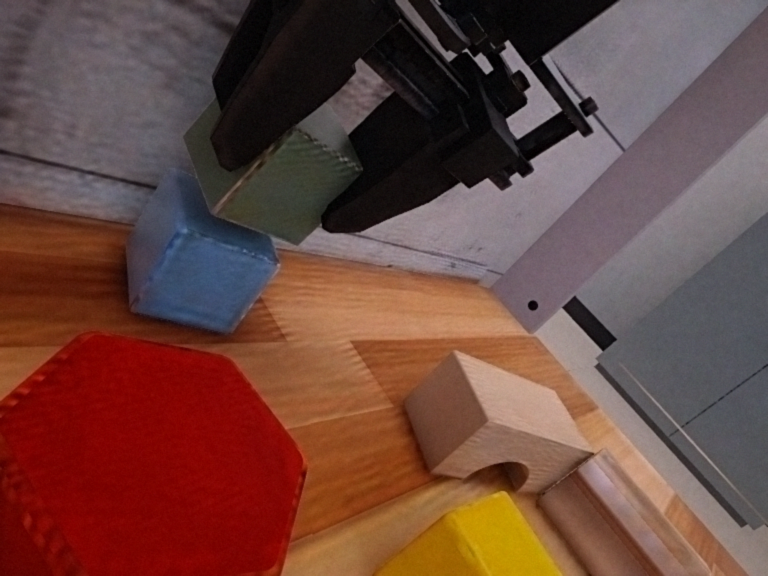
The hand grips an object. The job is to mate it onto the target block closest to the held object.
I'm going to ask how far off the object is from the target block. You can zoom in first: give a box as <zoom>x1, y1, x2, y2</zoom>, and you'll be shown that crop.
<zoom>110, 60, 380, 330</zoom>
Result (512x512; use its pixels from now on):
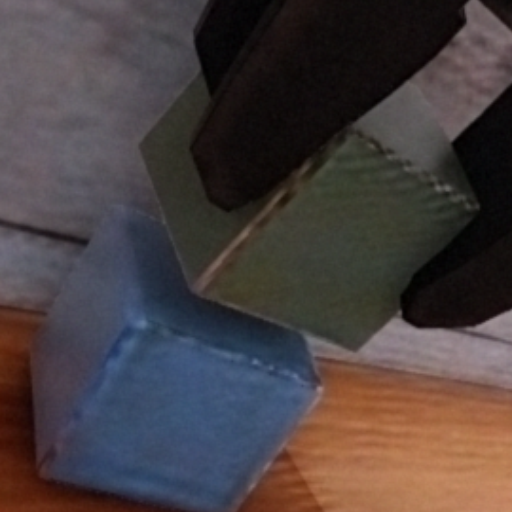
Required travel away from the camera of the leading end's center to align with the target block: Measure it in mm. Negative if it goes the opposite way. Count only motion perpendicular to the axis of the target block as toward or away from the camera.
-0.2
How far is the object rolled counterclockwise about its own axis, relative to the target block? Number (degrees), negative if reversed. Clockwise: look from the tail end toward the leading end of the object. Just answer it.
+12.1
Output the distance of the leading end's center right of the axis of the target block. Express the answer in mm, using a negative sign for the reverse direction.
0.0
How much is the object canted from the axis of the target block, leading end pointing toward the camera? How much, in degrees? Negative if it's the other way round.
-1.4
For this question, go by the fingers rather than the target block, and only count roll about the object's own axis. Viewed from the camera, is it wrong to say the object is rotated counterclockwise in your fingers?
No
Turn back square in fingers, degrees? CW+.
+11.8°
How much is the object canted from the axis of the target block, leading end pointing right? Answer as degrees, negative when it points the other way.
-8.3
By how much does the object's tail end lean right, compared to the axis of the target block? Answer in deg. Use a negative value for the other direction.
+8.3
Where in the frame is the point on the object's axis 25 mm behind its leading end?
[366, 128]
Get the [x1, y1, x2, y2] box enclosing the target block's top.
[112, 197, 330, 389]
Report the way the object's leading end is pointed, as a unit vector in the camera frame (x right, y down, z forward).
[-0.72, 0.60, 0.35]
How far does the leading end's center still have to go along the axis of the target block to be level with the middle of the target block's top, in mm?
7.6 mm
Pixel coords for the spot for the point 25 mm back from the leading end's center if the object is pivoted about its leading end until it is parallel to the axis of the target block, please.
[345, 108]
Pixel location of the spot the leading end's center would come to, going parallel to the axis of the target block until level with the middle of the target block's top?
[221, 293]
